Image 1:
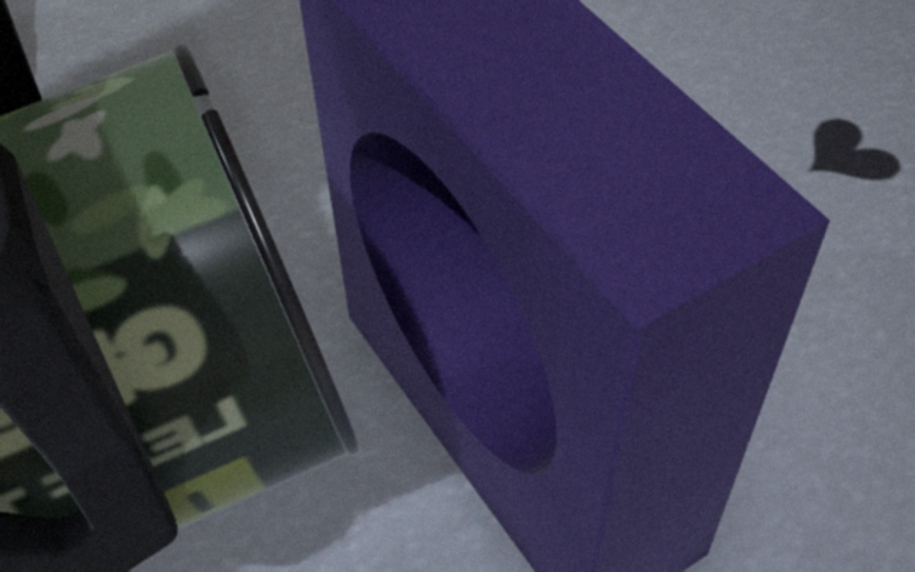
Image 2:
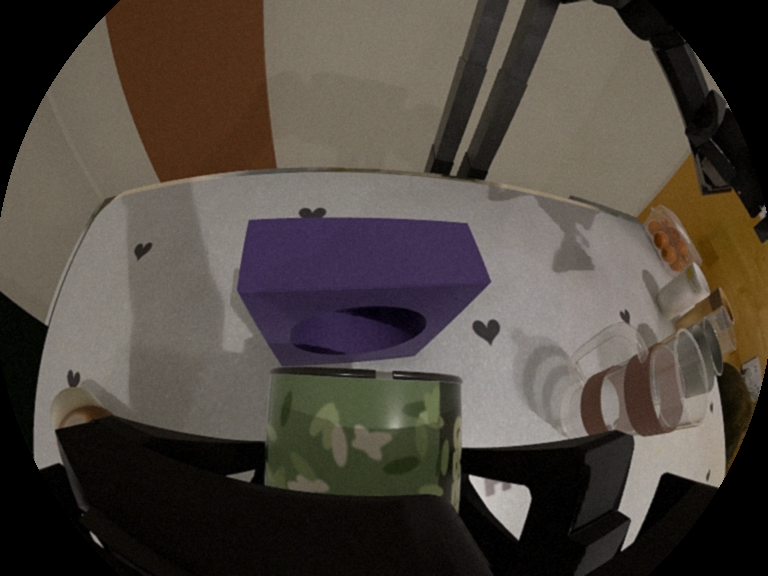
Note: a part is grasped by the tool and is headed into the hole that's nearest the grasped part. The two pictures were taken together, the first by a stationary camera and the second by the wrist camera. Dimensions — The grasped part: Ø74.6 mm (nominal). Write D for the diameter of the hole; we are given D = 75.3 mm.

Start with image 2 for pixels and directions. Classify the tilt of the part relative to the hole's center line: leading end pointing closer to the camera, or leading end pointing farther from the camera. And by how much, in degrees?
5 deg closer

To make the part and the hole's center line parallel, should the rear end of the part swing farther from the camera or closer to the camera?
Closer

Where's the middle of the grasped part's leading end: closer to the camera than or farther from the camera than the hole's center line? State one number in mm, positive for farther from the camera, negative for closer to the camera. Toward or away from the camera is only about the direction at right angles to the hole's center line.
-33.3

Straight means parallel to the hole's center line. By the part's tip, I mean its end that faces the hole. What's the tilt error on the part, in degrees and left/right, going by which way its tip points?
10° right

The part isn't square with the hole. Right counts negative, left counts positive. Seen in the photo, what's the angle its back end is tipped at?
10°

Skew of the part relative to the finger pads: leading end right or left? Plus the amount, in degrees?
0 deg
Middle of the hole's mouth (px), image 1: (444, 306)
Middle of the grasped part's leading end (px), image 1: (274, 249)
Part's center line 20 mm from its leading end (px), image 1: (162, 296)
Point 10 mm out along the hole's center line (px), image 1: (401, 329)
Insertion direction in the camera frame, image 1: [0.84, -0.44, 0.32]
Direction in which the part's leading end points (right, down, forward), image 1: [0.91, -0.39, 0.14]
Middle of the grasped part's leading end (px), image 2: (365, 379)
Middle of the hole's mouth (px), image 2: (358, 335)
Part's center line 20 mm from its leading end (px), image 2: (364, 429)
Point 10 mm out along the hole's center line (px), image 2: (360, 353)
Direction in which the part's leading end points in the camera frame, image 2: [0.03, -0.91, 0.41]
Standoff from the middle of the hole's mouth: 30.0 mm
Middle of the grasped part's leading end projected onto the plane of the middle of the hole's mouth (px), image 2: (356, 310)
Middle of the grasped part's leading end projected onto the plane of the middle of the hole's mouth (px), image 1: (426, 177)
